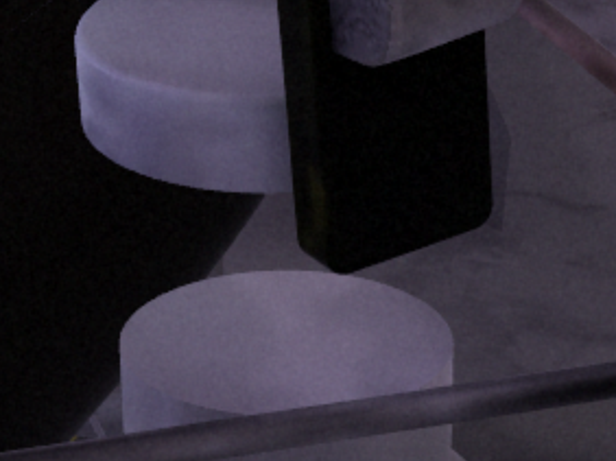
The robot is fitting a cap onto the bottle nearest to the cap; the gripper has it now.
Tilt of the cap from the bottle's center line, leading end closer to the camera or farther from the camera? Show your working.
If it were straight, the cap would be seen about 69° from end-on
It's seen about 67° from end-on
Its top leans 69 - 67 = 2° closer to the camera, so its leading end points farther from the camera
So: farther
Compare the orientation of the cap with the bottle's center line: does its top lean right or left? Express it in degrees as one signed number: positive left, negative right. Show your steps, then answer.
Leading end at (281, 111)
10 mm back along its center line: (279, 31)
If it were straight, that would be at (281, 30)
The difference has a component of 2.2 px left
At about 8.68 px/mm, that's 2.2 / 8.68 = 0.3 mm
Its top leans asin(0.3 / 10) = 2° that way, so its leading end points right
So: 2
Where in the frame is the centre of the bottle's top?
(286, 338)
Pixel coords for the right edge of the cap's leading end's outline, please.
(481, 106)
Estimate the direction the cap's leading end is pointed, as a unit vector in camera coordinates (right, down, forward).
[0.02, 0.89, 0.46]
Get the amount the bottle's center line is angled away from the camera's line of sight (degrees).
64
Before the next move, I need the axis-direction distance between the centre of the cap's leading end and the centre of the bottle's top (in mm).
29.6
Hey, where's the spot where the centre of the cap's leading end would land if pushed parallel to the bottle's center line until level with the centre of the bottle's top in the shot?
(283, 339)
